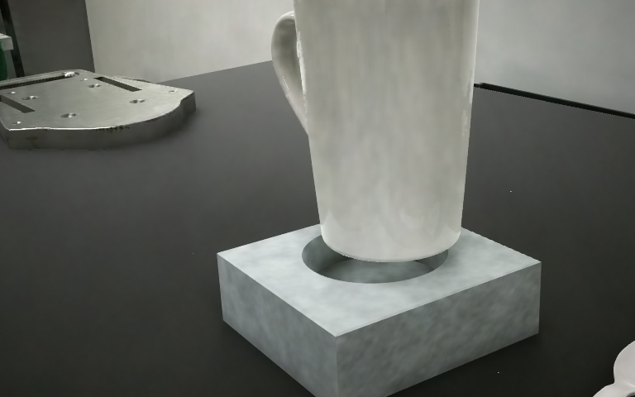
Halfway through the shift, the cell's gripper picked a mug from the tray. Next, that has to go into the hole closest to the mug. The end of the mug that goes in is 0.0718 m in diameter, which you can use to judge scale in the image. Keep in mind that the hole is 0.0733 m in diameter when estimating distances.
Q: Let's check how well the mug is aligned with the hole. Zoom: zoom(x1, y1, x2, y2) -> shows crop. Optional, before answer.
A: zoom(220, 0, 610, 390)
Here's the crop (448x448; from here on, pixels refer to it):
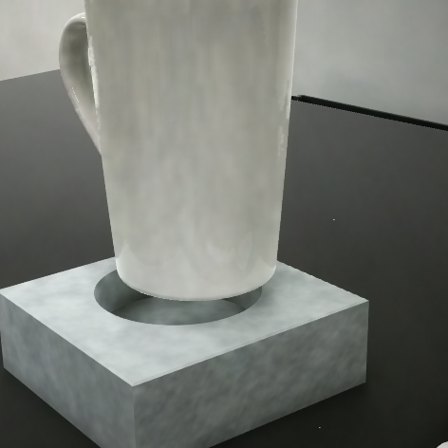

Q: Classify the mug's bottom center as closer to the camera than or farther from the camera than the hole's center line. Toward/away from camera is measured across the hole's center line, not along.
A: farther

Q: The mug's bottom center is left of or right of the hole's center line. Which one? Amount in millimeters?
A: right, 8.3 mm

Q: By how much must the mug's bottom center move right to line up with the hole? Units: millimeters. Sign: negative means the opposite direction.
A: -8.3

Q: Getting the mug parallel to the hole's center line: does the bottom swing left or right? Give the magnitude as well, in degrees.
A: 0 degrees
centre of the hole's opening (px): (177, 288)
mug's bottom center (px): (196, 268)
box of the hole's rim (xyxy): [94, 257, 262, 325]
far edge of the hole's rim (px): (177, 257)
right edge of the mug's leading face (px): (275, 266)
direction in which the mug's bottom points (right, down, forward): [0.05, 0.93, 0.36]
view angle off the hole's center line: 66 degrees

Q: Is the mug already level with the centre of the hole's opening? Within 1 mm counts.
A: no
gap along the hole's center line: 8.5 mm
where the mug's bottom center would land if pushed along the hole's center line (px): (196, 286)
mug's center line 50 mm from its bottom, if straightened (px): (193, 158)
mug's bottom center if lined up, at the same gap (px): (176, 270)
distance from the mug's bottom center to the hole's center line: 8.5 mm
